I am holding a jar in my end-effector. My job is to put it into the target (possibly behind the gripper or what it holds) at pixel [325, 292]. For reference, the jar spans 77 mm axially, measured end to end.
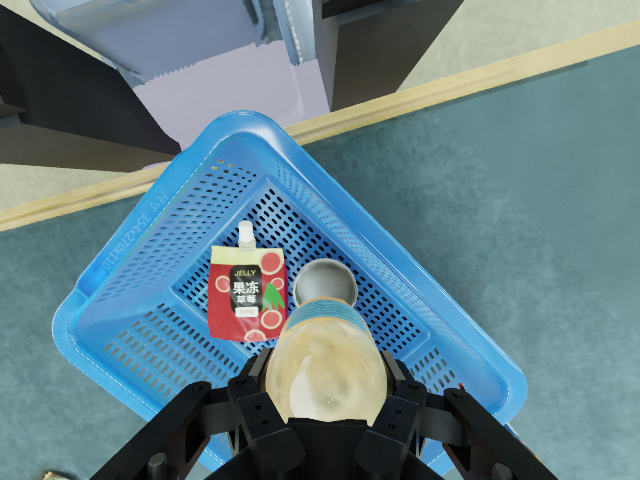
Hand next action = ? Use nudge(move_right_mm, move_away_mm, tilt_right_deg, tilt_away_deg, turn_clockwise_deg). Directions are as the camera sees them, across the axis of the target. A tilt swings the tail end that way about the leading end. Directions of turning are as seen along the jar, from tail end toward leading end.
nudge(-0.1, -3.7, 0, 8, 0)
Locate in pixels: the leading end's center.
(325, 335)
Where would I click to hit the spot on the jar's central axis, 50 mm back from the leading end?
(325, 369)
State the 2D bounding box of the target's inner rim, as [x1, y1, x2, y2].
[295, 263, 354, 320]
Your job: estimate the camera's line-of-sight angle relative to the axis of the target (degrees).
22°
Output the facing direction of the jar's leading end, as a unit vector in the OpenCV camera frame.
[0.01, -0.06, 1.00]
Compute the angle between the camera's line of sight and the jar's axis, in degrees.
23°
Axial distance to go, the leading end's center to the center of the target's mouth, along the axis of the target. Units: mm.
Unclear from this far: roughly 70 to 100 mm. A closer look would settle it.
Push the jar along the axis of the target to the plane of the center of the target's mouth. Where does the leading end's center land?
(325, 295)
